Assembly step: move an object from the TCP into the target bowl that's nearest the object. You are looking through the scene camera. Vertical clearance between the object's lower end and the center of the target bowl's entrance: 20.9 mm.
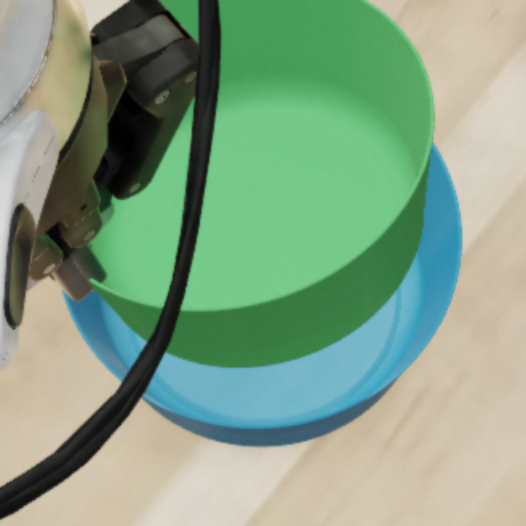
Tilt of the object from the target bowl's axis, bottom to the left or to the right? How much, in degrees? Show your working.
Bottom at (260, 234)
30 mm back along its center line: (240, 174)
If it were straight, that would be at (258, 195)
The difference has a component of 16.0 px to the left
At about 3.48 px/mm, that's 16.0 / 3.48 = 4.6 mm
Its top leans asin(4.6 / 30) = 9° that way, so its bottom points to the right
Final answer: Right, 9°
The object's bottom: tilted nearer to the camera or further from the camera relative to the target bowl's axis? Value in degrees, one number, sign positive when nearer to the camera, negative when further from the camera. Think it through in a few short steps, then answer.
Bottom at (260, 234)
30 mm back along its center line: (240, 174)
If it were straight, that would be at (258, 195)
The difference has a component of 23.7 px further from the camera
At about 3.21 px/mm, that's 23.7 / 3.21 = 7.4 mm
Its top leans asin(7.4 / 30) = 14° that way, so its bottom points nearer to the camera
Final answer: 14
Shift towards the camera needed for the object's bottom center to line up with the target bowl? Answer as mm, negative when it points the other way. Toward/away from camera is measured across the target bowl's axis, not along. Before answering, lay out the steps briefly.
Bottom at (260, 234), target bowl at (258, 239)
Gap along the axis ≈ 20.9 mm
Pushed straight in, it lands at (262, 261)
Its miss has a component of 22.3 px nearer to the camera
Scale that way ≈ 3.15 px/mm
Offset = 22.3 / 3.15 = 7.1 mm
Final answer: -7.1
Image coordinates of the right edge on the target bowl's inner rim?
(457, 225)
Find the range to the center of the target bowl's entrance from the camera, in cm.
223.4 cm
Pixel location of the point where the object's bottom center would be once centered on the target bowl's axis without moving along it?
(256, 212)
